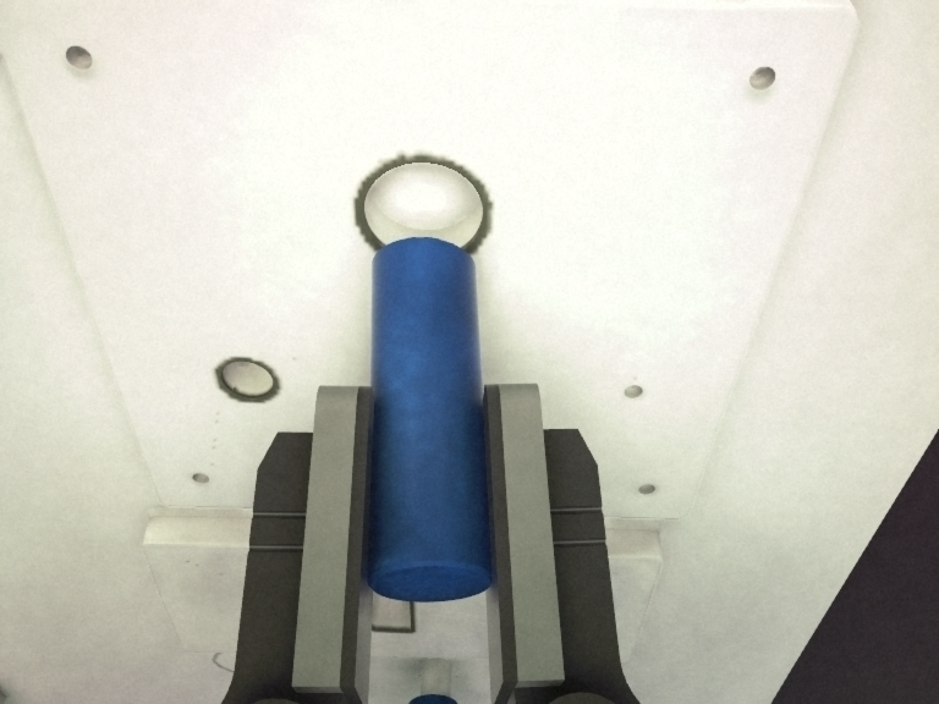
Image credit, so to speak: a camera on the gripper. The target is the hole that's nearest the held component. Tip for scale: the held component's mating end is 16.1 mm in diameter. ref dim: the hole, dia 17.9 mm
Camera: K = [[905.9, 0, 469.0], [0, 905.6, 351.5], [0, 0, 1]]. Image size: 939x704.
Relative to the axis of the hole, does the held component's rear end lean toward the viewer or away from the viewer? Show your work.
Leading end at (424, 265)
30 mm back along its center line: (427, 445)
If it were straight, that would be at (413, 414)
The difference has a component of 35.5 px away from the viewer
At about 4.95 px/mm, that's 35.5 / 4.95 = 7.2 mm
Its rear end leans asin(7.2 / 30) = 14° that way, so its leading end points toward the viewer
Answer: away

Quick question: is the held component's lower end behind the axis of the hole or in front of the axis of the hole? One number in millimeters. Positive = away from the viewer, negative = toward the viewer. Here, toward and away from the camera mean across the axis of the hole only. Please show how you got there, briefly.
Leading end at (424, 265), hole at (423, 214)
Gap along the axis ≈ 4.7 mm
Pushed straight in, it lands at (425, 245)
Its miss has a component of 30.8 px away from the viewer
Scale that way ≈ 5.26 px/mm
Offset = 30.8 / 5.26 = 5.9 mm
Answer: +5.9

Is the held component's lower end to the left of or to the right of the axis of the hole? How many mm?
0.7 mm right
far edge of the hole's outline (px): (419, 261)
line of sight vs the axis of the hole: 36°
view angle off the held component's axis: 53°
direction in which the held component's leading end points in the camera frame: [-0.04, -0.86, 0.52]
